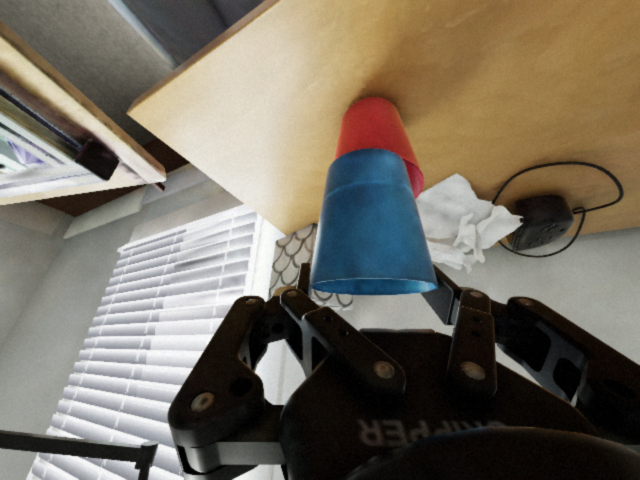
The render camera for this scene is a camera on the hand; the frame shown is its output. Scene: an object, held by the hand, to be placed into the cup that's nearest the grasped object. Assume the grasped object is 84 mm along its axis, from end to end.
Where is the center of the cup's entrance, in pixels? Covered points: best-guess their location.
(374, 191)

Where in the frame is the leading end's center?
(365, 174)

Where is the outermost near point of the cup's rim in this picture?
(373, 158)

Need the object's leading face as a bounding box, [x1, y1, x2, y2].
[327, 147, 405, 193]

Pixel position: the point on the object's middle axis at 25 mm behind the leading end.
(366, 204)

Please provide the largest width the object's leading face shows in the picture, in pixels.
80

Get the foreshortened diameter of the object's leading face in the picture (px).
46

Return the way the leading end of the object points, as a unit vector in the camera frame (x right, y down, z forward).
[0.03, -0.95, 0.33]

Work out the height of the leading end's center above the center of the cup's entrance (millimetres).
4.2

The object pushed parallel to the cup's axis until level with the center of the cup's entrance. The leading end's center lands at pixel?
(365, 169)

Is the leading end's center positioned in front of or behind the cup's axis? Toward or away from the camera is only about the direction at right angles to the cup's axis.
in front

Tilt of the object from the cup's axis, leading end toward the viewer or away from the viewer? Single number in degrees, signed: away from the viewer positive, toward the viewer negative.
-8

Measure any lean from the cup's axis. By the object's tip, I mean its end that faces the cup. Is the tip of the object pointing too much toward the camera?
Yes
